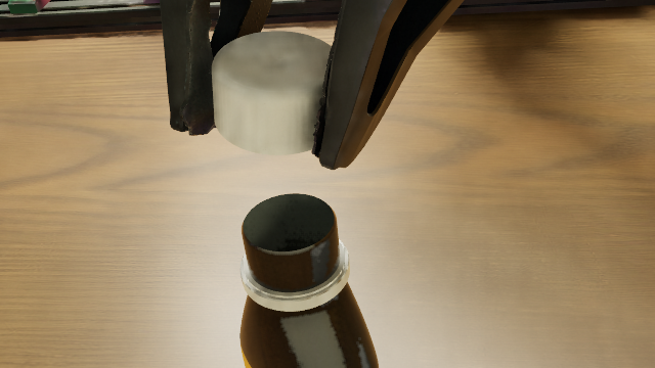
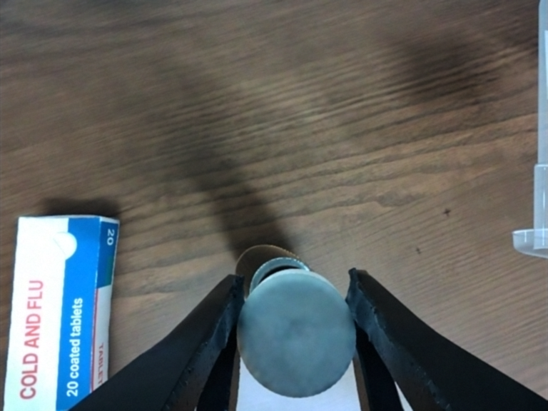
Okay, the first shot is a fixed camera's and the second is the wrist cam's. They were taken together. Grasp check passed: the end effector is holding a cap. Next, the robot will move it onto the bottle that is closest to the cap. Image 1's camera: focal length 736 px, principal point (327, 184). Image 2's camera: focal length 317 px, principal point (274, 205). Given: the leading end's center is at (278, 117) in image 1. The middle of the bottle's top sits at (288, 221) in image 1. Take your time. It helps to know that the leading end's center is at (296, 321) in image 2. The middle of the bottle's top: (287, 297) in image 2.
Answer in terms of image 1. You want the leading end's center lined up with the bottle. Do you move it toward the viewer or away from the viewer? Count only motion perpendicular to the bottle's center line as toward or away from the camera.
toward
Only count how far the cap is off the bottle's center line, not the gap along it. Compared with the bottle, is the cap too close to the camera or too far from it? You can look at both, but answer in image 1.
Too far
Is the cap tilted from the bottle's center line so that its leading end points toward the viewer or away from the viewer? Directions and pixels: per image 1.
away
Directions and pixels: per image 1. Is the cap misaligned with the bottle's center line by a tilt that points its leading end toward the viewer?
no
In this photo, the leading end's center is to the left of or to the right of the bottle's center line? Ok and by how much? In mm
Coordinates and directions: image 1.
right, 1 mm
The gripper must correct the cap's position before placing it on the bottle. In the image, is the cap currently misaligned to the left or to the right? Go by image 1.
To the right
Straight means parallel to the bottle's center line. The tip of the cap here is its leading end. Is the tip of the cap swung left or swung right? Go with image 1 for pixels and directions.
It's swung left.
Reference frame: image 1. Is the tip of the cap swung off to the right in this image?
No.
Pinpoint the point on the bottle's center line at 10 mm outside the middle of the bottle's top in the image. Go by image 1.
(284, 190)
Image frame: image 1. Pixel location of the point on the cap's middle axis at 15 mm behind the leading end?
(278, 62)
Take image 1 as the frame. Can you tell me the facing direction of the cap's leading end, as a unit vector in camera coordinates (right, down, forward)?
[-0.03, 0.77, 0.64]
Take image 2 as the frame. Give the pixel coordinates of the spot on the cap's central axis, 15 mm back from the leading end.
(295, 334)
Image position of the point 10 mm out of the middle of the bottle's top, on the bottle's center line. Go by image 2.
(289, 302)
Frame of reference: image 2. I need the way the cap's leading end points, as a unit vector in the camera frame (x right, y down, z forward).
[0.08, 0.14, 0.99]
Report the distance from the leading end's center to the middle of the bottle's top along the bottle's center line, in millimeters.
30 mm
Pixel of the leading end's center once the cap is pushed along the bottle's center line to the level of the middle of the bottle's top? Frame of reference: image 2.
(286, 303)
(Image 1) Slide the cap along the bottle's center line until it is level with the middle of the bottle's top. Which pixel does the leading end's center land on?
(292, 216)
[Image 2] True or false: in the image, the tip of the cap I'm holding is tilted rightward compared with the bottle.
True
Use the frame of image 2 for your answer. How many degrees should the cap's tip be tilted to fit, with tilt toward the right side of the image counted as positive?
-7°
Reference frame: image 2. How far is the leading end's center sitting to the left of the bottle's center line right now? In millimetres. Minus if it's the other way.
0
